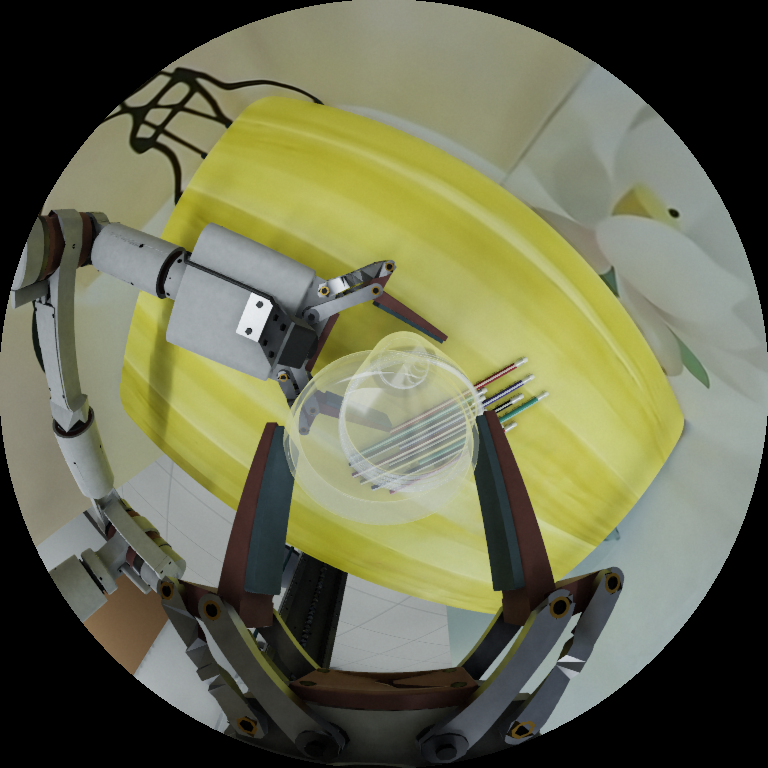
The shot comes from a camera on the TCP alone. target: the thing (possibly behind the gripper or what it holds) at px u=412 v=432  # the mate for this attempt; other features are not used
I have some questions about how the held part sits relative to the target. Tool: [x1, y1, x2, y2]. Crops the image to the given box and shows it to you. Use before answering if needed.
[240, 250, 550, 560]
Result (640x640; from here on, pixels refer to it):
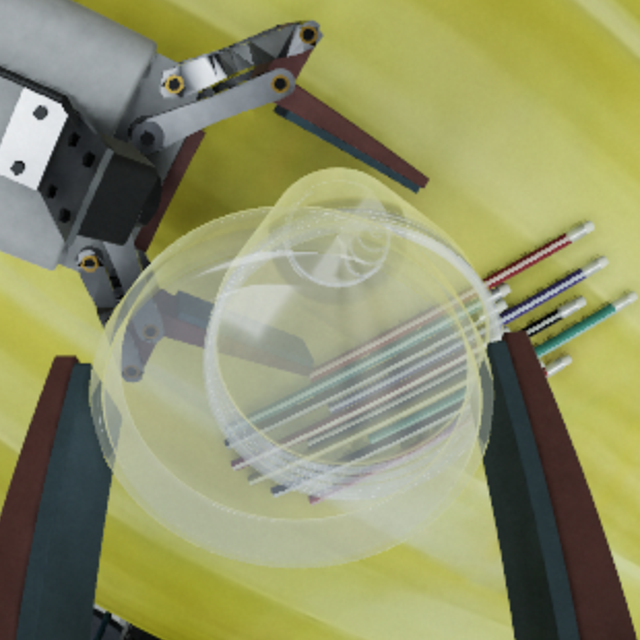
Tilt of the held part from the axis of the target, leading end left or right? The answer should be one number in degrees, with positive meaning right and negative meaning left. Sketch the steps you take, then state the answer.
Leading end at [292, 391]
10 mm back along its center line: [290, 420]
If it were straight, that would be at [289, 415]
The difference has a component of 1.1 px right
At about 5.71 px/mm, that's 1.1 / 5.71 = 0.2 mm
Its back end leans asin(0.2 / 10) = 1° that way, so its leading end points left
So: -1
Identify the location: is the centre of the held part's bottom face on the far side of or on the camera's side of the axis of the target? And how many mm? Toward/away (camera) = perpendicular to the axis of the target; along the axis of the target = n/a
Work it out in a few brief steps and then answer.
Leading end at [292, 391], target at [356, 377]
Gap along the axis ≈ 11.2 mm
Pushed straight on, it lands at [295, 367]
Its miss has a component of 9.9 px towards the camera
Scale that way ≈ 4.32 px/mm
Offset = 9.9 / 4.32 = 2.3 mm
So: 2.3 mm to the camera's side
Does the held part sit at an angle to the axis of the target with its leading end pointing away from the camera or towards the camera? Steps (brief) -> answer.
If it were straight, the held part would be seen about 26° from end-on
It's seen about 31° from end-on
Its back end leans 31 - 26 = 5° away from the camera, so its leading end points towards the camera
So: towards
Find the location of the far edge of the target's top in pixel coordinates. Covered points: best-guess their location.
[352, 503]
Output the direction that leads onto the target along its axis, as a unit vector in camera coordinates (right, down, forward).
[0.05, -0.24, 0.97]
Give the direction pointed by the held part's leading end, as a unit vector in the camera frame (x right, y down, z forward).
[0.03, -0.32, 0.95]
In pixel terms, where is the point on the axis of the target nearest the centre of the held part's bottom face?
[359, 401]
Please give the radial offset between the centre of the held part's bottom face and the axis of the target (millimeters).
13.1
